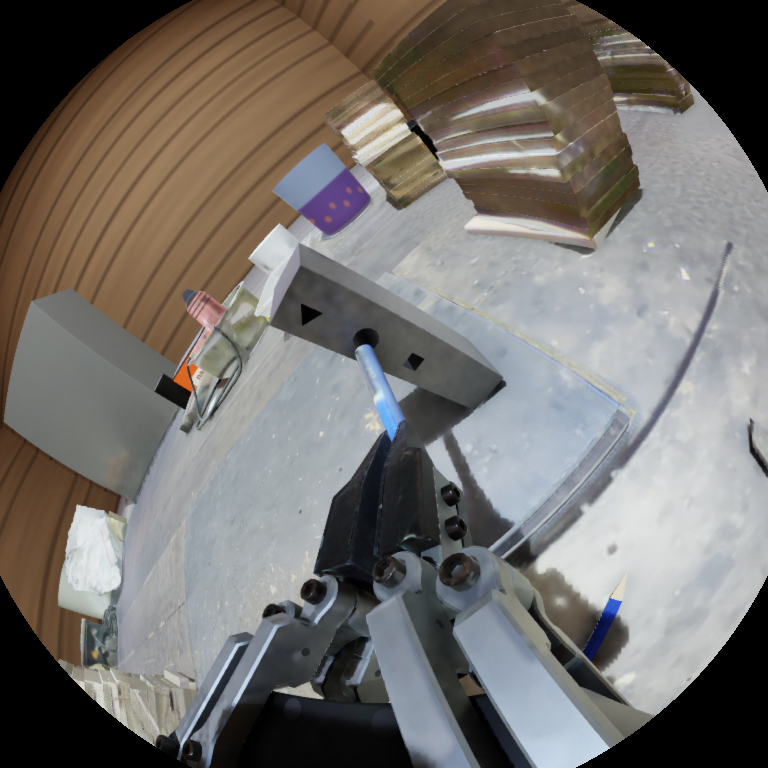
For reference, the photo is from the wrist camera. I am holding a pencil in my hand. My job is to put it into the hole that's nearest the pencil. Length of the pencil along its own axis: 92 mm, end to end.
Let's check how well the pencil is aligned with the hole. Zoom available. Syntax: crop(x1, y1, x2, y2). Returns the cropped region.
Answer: crop(320, 290, 440, 410)
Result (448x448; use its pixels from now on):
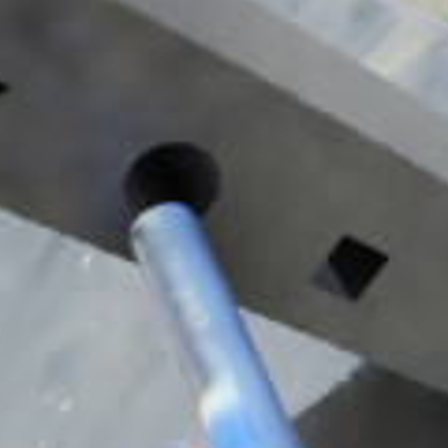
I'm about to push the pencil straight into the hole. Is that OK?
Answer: No. Swing the pencil's tail end 14 degrees to the near side, pivoting on its leading end. Move the pencil 0.3 cm right and 0.4 cm to the near side. Then guide it straight in.
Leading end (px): (162, 228)
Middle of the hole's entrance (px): (172, 187)
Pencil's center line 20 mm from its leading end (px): (217, 354)
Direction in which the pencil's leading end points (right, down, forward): [-0.34, -0.75, 0.56]
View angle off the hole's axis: 32 degrees
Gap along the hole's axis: 0.2 cm
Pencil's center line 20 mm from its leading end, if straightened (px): (203, 326)
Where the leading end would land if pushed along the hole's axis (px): (159, 221)
